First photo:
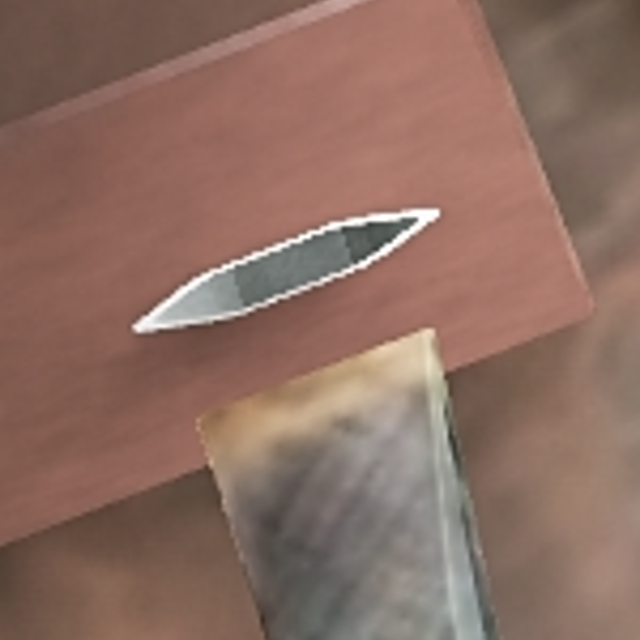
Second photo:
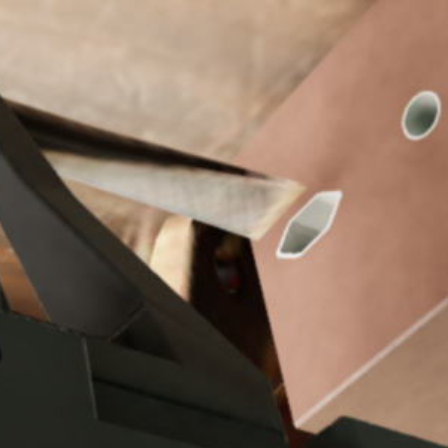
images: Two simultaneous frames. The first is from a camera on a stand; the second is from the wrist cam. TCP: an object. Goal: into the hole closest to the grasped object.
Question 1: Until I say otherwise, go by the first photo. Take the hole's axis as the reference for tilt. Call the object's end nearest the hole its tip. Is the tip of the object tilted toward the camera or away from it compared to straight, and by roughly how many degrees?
Away from the camera, 7.2°
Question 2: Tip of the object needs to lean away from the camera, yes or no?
No
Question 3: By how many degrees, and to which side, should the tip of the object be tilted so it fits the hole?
3.4° to the left
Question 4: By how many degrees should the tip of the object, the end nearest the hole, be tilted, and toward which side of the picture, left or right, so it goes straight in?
3.4° to the left
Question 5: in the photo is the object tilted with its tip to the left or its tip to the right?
right
